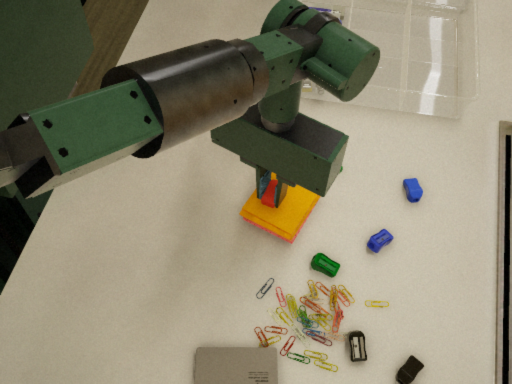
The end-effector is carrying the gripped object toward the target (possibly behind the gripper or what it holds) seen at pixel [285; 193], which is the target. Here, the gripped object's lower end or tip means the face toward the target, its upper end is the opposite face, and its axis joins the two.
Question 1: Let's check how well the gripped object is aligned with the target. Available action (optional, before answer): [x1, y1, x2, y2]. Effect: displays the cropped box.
[200, 90, 390, 280]
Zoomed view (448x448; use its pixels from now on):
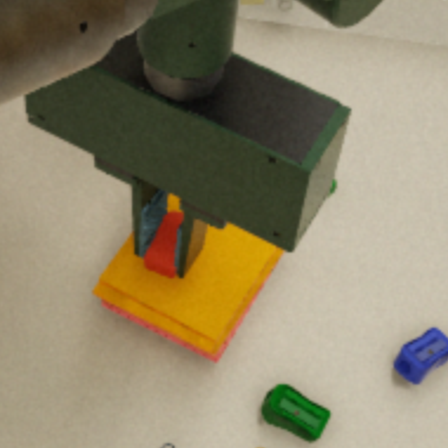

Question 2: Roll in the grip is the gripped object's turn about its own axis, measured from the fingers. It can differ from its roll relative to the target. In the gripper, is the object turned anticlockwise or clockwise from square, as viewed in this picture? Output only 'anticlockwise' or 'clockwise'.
anticlockwise

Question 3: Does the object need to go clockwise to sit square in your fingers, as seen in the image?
Yes

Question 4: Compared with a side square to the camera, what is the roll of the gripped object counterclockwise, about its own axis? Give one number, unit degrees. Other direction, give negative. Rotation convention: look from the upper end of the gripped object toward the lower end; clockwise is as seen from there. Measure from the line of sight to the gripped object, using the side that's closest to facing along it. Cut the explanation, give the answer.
-26

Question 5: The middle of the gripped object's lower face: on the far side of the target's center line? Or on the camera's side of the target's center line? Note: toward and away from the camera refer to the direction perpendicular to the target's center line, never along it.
Camera's side

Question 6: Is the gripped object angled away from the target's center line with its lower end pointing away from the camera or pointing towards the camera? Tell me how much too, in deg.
Away, 4°
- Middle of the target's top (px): [201, 243]
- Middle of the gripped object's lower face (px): [171, 249]
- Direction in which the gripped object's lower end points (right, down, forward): [0.04, 0.48, 0.88]
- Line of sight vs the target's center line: 32°
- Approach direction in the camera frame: [0.00, 0.53, 0.85]
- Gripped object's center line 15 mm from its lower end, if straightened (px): [172, 234]
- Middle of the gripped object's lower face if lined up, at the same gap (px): [201, 240]
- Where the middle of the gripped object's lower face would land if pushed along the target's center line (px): [171, 252]
